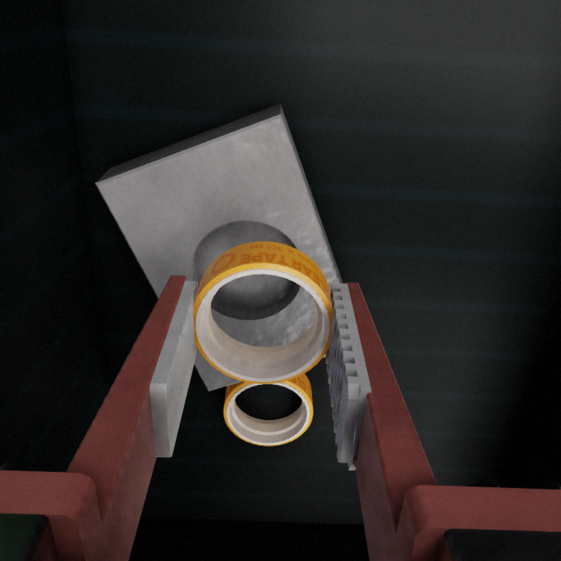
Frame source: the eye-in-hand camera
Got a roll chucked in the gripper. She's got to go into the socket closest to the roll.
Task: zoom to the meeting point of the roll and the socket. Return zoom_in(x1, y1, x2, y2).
zoom_in(130, 110, 400, 380)
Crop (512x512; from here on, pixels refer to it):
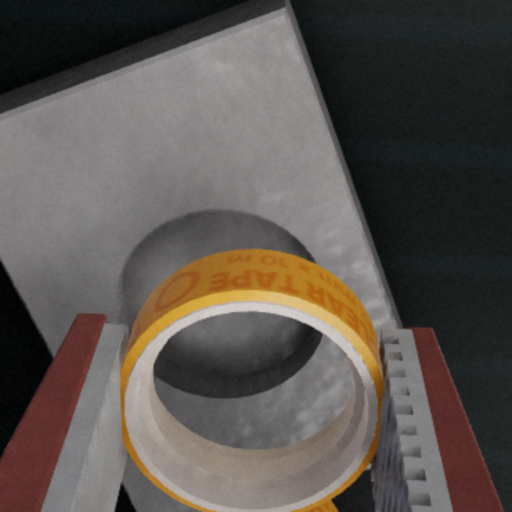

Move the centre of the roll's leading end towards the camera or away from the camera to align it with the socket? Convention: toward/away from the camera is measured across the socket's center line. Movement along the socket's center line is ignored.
Away

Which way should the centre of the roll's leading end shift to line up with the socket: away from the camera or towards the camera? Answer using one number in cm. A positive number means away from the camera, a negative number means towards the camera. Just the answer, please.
0.83

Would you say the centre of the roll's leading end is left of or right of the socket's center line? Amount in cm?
0.55 cm right

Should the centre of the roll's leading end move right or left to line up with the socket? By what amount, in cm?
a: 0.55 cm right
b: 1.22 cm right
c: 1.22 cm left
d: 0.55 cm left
d

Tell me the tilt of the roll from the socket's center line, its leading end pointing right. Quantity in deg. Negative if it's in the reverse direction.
0

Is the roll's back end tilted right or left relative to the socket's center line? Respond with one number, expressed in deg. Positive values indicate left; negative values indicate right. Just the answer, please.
0
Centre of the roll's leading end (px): [254, 361]
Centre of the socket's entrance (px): [221, 308]
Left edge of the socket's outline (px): [115, 299]
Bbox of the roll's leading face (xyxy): [129, 247, 378, 462]
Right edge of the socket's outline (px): [327, 317]
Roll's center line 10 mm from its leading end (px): [251, 400]
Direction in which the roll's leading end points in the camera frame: [0.00, -0.47, 0.88]
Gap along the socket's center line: 3.07 cm
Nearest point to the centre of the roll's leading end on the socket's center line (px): [210, 408]
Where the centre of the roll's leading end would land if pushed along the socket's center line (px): [258, 266]
